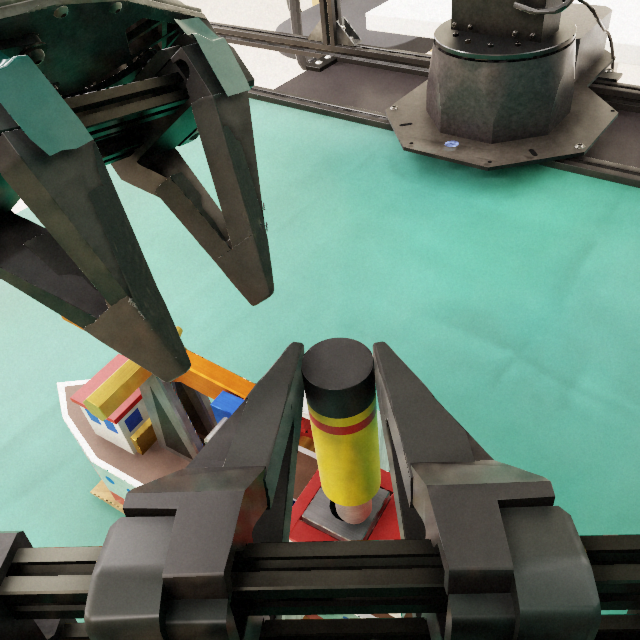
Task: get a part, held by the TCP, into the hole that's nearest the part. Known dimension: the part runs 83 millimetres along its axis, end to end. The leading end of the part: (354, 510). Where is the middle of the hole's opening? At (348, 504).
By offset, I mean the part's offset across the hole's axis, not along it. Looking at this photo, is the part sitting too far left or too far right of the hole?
It's sitting too far right.
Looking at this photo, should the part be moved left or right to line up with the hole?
It should be moved left.
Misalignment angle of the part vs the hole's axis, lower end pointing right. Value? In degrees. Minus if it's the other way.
-0.4
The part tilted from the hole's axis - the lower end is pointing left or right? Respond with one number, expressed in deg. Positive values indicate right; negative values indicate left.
-0.4
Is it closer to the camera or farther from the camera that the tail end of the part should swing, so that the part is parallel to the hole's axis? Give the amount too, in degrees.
closer, 0.9°
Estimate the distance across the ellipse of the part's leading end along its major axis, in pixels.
33 px
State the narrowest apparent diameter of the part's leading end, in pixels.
29 px
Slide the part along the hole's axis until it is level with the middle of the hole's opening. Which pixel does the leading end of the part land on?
(354, 513)
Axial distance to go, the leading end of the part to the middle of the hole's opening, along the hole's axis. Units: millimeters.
2 mm
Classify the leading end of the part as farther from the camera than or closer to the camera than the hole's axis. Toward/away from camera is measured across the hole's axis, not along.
closer
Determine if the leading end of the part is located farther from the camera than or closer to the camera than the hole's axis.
closer
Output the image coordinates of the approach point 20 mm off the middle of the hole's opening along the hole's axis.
(344, 476)
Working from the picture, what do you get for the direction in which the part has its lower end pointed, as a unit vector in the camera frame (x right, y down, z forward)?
[0.10, 0.74, 0.66]
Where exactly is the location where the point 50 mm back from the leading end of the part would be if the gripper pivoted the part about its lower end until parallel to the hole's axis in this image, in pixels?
(344, 432)
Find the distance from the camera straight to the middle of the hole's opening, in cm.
25.1 cm
